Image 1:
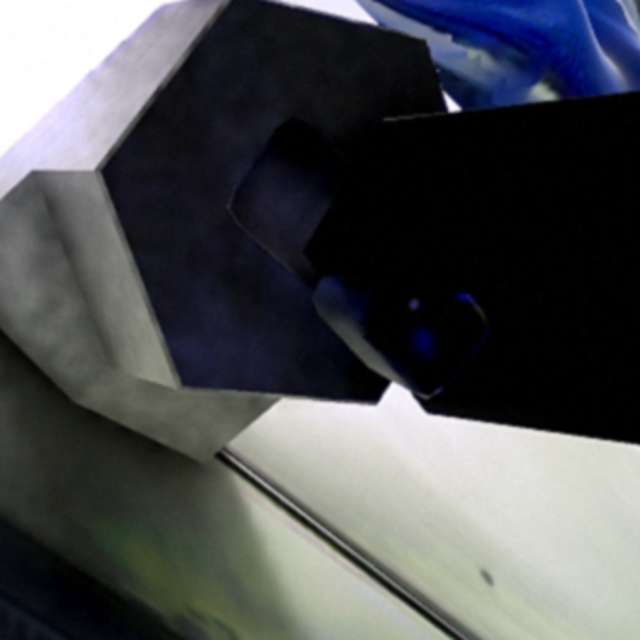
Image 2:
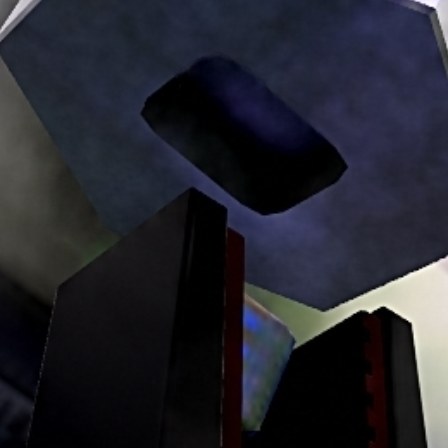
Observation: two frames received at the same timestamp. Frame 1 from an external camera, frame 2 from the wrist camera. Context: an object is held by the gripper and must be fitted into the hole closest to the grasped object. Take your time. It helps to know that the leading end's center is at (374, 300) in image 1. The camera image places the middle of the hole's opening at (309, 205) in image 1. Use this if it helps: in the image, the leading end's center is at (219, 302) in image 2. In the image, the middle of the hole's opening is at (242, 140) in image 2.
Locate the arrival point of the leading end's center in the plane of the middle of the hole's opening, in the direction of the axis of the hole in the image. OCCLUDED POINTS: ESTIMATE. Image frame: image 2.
(259, 214)
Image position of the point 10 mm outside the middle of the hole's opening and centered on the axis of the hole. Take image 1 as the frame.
(346, 207)
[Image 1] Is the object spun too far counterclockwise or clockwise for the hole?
Clockwise
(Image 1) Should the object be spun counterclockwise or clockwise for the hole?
Counterclockwise
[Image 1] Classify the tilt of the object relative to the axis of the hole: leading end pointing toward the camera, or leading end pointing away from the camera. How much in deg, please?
away, 1°
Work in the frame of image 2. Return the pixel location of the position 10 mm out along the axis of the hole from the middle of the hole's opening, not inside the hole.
(211, 204)
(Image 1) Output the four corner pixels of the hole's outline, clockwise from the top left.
(291, 106), (395, 202), (326, 302), (217, 208)
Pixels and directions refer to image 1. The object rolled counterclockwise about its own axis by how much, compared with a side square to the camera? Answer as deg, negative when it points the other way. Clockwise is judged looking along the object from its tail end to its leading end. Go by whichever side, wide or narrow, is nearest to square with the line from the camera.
-19
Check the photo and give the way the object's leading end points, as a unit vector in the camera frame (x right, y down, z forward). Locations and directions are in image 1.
[-0.52, -0.21, 0.83]
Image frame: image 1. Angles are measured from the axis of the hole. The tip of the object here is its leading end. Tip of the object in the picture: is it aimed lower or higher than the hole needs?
higher
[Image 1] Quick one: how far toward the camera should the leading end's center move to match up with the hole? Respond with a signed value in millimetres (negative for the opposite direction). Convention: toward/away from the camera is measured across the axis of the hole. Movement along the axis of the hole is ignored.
3
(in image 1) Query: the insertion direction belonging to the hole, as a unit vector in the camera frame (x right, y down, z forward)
[-0.56, -0.05, 0.83]
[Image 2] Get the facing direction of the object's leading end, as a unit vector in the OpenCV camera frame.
[0.36, -0.86, 0.37]
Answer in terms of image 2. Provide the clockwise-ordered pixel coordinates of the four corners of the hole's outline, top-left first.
(129, 112), (217, 43), (359, 169), (264, 223)
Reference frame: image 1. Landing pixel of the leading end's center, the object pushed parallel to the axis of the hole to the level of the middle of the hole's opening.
(322, 292)
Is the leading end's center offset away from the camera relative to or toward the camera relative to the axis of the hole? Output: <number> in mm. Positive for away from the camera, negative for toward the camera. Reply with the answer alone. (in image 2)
11
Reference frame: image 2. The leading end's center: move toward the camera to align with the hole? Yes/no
yes
